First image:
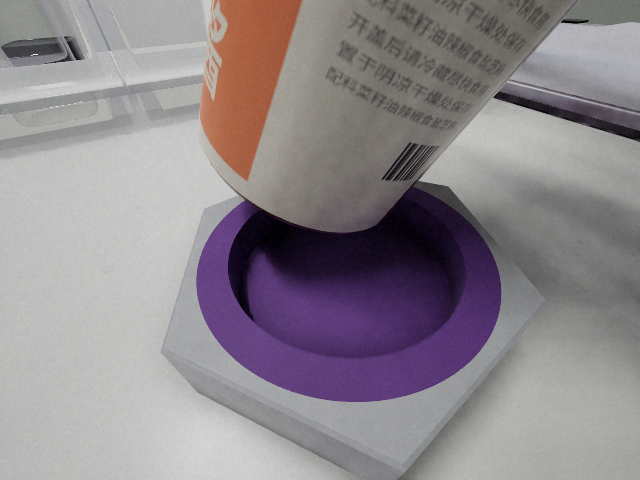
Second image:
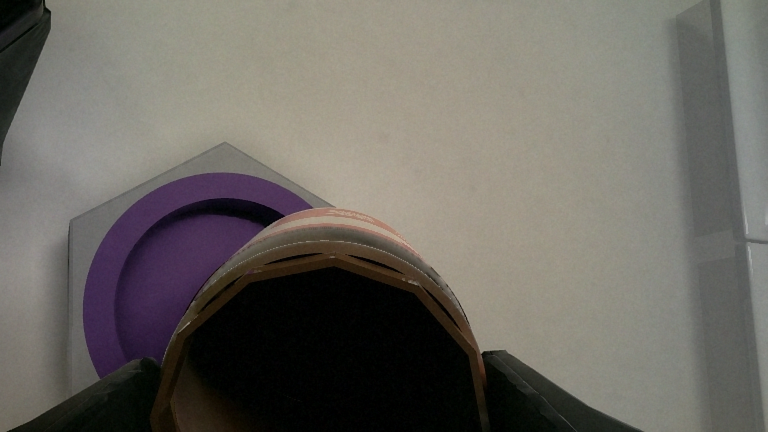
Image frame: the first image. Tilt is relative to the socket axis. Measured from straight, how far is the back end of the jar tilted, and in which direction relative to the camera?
8°, toward the camera

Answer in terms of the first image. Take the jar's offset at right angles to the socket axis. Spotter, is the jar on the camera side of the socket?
No

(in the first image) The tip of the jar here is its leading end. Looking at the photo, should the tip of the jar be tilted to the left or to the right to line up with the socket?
To the right.

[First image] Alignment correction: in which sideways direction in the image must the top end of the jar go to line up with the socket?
Left

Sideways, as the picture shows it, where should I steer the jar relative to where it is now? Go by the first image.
Further right

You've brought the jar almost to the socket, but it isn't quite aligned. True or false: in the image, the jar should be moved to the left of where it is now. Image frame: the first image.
False
